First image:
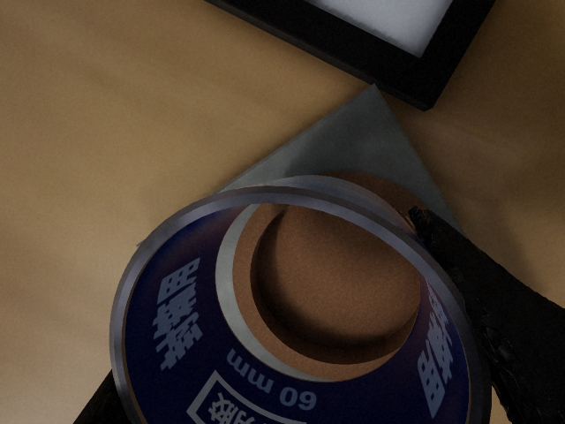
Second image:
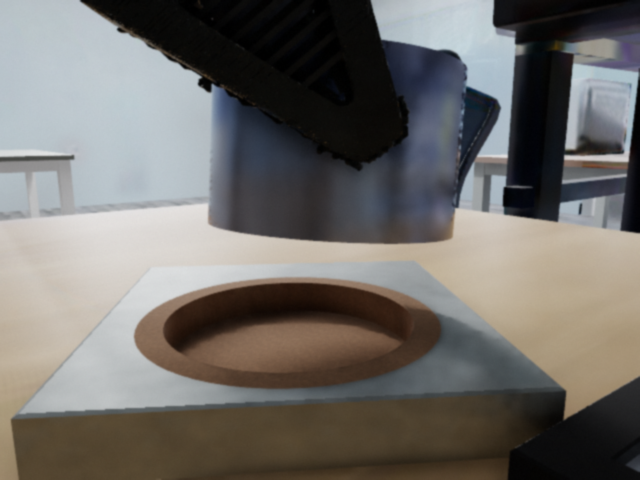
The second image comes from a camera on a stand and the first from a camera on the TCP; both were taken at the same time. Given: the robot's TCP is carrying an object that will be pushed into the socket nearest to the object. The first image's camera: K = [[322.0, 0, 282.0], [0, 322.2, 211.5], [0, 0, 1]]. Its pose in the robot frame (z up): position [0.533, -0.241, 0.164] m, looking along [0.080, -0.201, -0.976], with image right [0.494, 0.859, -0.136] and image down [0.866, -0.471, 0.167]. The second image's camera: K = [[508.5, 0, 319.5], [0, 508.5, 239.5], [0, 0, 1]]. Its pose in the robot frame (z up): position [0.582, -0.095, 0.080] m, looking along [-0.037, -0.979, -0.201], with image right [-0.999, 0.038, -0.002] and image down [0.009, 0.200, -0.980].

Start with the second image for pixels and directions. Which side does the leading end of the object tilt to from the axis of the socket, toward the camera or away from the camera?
toward

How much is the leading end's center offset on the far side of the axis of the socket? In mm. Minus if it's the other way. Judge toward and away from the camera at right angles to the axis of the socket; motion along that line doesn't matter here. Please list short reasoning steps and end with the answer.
The second image: leading end at (329, 226), socket at (290, 317)
The first image: leading end at (310, 287), socket at (339, 281)
Let g be the gap along the axis, d the offset away from the second image's camera, and s the offset to the right in the second image
s ≈ 14.1 mm
In the second image it looks 30.9 mm out along the axis: 0.94 g + 0.34 d - 0.01 s = 30.9
In the first image it looks -10.7 mm across the axis (right is positive): -0.93 d - 0.38 s = -10.7
Solving: g = 30.9 mm, d = 5.7 mm
Answer: 5.7
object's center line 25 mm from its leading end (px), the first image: (298, 318)
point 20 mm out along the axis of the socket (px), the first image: (340, 300)
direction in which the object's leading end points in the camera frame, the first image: [0.23, -0.15, 0.96]
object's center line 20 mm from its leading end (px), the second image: (333, 169)
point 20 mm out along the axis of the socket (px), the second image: (289, 261)
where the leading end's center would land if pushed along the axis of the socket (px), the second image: (329, 311)
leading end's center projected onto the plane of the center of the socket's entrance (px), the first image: (313, 261)

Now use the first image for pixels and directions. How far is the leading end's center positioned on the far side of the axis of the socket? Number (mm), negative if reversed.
-9.7
